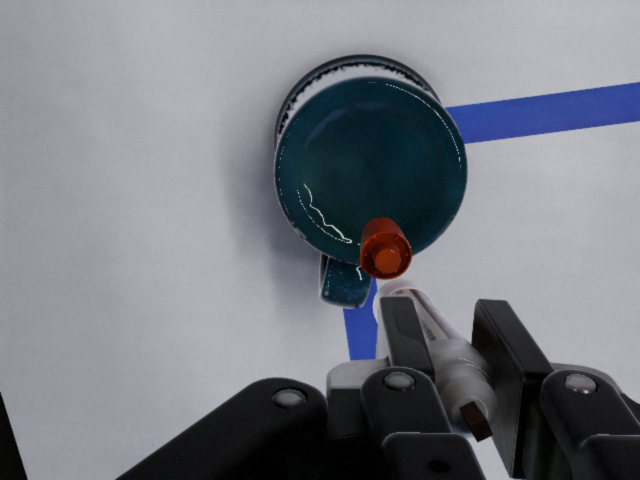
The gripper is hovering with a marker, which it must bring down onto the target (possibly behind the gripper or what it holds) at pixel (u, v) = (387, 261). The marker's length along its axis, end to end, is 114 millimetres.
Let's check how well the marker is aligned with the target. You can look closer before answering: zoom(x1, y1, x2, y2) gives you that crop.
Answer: zoom(340, 220, 480, 360)
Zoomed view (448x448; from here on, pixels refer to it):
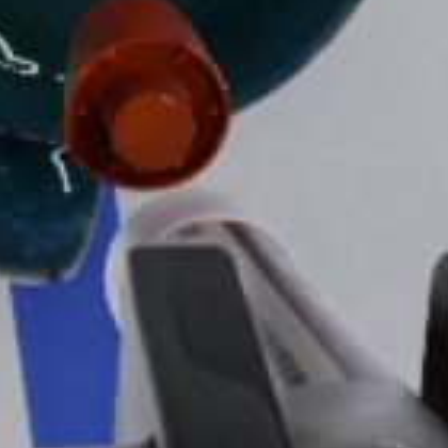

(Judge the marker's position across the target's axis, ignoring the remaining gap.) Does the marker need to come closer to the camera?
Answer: Yes.

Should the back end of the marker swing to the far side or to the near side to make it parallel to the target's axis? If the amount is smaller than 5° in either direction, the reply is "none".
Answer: far side

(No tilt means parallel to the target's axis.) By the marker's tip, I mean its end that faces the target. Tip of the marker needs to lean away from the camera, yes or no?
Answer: No

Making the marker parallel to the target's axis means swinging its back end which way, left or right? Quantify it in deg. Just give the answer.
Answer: left, 4°

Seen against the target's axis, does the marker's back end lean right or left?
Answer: right

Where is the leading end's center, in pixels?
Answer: (193, 276)

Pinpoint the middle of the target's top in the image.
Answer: (152, 132)

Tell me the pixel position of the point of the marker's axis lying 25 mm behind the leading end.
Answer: (228, 329)

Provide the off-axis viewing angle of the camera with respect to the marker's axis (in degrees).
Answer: 13°

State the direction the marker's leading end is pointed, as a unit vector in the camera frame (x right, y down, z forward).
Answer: [-0.02, -0.10, 0.99]

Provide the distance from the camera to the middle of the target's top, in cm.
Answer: 26.7 cm

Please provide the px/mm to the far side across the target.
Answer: 8.7

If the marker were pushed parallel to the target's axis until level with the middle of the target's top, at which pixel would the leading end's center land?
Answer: (169, 184)

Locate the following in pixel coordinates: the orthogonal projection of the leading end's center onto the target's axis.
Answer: (174, 219)

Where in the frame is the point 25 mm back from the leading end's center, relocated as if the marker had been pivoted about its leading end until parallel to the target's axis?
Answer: (222, 387)
